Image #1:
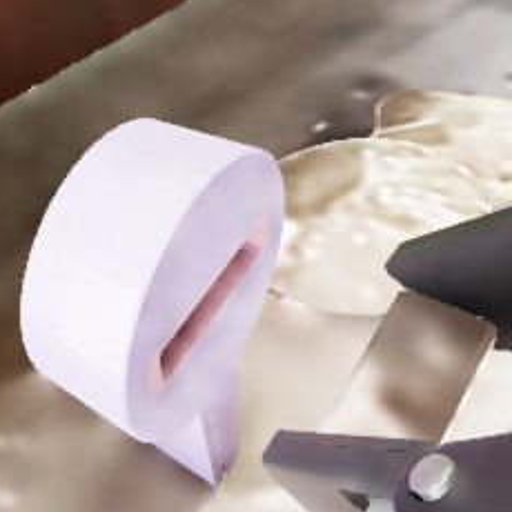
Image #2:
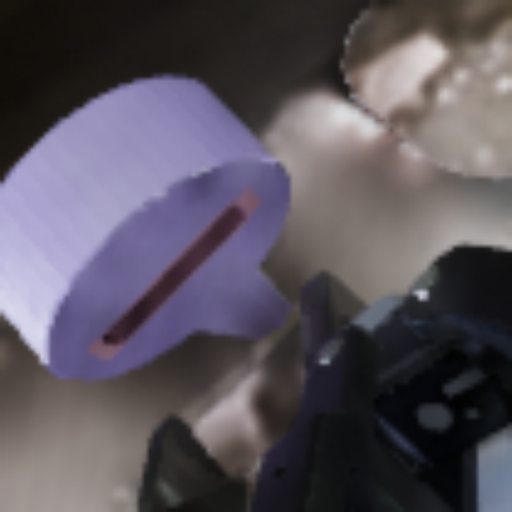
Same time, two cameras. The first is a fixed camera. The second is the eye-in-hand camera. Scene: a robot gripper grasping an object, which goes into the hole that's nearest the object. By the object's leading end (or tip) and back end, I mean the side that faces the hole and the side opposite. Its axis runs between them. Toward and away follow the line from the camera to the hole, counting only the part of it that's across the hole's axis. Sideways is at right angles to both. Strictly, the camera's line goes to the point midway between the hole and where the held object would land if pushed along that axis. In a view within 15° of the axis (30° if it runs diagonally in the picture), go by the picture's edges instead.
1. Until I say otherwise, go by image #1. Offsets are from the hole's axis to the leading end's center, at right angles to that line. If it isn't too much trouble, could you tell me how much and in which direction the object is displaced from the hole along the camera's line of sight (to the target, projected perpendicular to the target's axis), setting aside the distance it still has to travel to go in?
2.9 mm away from the camera
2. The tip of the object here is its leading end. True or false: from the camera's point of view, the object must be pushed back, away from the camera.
False
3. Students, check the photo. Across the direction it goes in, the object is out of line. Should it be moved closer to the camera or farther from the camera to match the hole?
Closer
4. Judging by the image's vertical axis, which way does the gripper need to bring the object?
Up
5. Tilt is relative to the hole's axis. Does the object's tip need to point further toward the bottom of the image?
Yes
